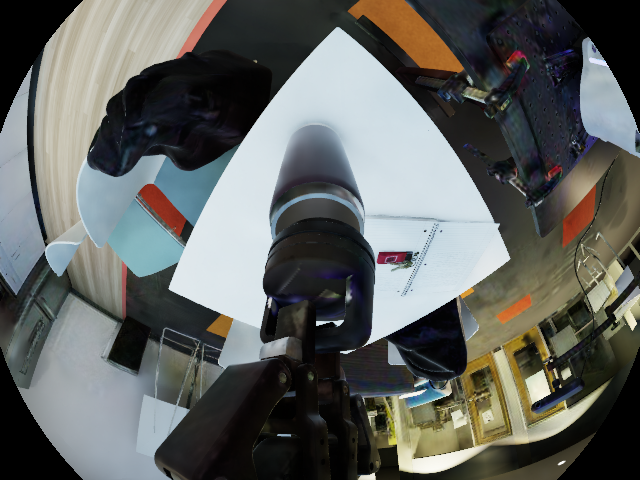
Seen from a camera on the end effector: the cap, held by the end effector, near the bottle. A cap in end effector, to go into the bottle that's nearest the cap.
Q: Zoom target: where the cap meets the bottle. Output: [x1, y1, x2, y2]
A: [260, 160, 460, 360]
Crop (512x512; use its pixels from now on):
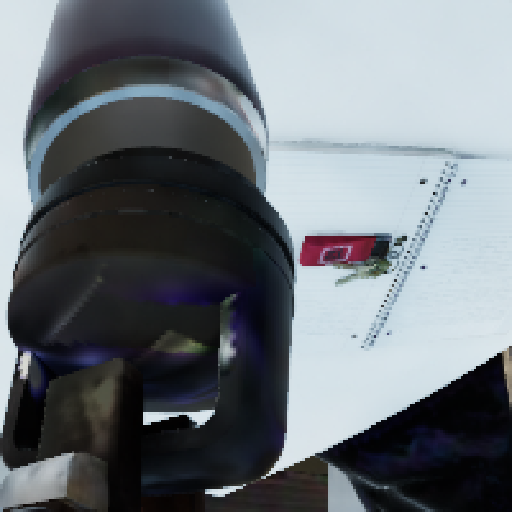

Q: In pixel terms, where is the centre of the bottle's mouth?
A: (147, 189)

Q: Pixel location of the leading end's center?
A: (161, 240)

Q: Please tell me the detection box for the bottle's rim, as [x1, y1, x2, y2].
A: [39, 96, 255, 263]

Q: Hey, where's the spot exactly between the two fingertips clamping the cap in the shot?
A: (130, 402)

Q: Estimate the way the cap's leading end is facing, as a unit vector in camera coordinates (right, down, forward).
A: [0.11, -0.69, 0.72]

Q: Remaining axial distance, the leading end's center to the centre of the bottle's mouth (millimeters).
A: 23 mm

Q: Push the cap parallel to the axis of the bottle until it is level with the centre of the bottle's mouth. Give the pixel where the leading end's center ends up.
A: (158, 190)

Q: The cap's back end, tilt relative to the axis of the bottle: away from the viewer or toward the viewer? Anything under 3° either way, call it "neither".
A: neither

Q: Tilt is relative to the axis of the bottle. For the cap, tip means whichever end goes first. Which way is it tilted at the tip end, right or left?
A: right

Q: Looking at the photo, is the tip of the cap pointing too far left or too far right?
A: It's pointing too far right.
